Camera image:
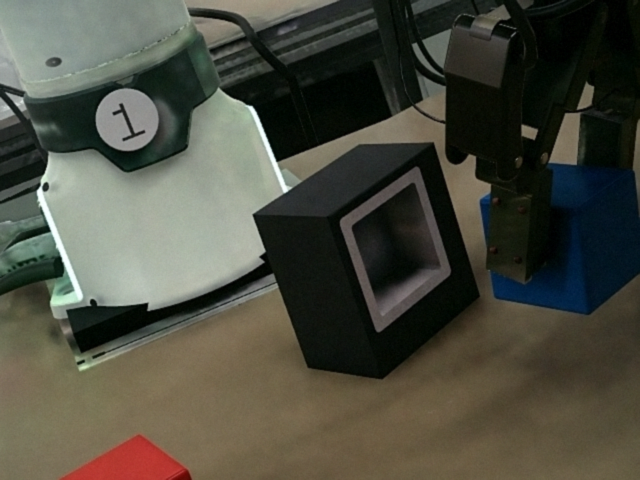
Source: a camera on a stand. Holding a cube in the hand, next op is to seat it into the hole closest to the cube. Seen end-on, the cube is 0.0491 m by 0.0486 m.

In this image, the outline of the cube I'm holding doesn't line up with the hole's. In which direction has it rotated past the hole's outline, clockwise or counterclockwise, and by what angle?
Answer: Clockwise, 5°.
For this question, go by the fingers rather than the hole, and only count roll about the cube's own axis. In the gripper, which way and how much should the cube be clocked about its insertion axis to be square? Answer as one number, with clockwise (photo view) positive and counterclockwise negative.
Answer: -2°
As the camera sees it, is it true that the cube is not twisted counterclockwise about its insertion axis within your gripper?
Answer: Yes
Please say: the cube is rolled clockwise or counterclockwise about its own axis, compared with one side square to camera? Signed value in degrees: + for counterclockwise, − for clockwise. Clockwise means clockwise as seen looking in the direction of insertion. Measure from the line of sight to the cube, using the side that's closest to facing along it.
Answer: 27
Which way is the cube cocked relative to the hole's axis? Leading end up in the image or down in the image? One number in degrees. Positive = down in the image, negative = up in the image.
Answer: -5
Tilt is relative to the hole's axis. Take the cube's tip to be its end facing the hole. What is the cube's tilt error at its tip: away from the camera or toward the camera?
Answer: The tip is off by 3° toward the camera.
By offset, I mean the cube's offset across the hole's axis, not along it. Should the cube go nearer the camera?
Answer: No
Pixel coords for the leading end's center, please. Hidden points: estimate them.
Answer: (515, 229)
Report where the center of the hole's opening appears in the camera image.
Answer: (397, 248)
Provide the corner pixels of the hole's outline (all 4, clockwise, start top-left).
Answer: (350, 226), (414, 180), (441, 268), (381, 317)
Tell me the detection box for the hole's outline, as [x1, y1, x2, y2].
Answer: [350, 180, 441, 317]
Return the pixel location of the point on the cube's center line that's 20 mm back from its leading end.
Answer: (553, 234)
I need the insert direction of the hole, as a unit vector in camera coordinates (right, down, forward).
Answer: [-0.70, -0.03, 0.71]
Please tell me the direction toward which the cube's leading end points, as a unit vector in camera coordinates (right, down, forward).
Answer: [-0.73, -0.11, 0.67]
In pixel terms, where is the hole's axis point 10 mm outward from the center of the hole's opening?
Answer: (413, 249)
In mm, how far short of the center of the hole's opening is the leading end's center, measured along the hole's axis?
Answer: 75.3 mm
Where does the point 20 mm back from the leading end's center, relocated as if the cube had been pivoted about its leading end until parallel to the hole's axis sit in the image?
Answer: (552, 230)
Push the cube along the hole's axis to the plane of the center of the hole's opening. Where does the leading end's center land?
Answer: (392, 224)
